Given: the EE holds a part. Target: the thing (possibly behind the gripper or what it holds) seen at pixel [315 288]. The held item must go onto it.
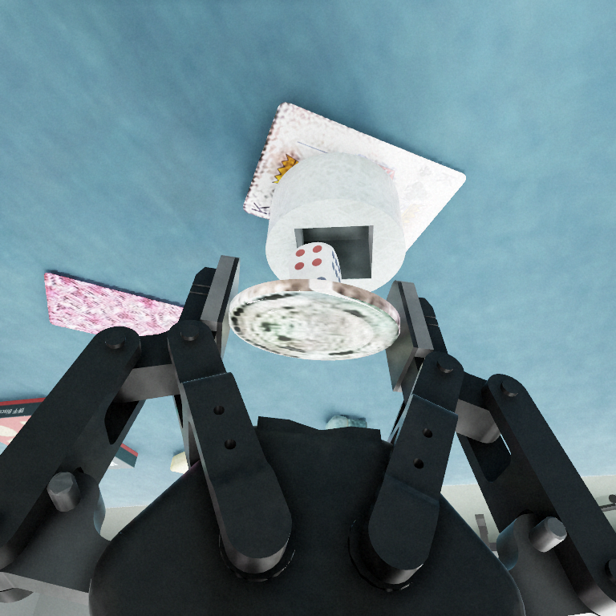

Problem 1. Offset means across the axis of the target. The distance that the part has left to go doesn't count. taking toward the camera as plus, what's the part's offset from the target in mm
+4.8 mm

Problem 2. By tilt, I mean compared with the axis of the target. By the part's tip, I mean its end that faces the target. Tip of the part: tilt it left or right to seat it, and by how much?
Left by 2.3°

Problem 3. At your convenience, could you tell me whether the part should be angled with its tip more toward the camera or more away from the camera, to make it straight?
Away
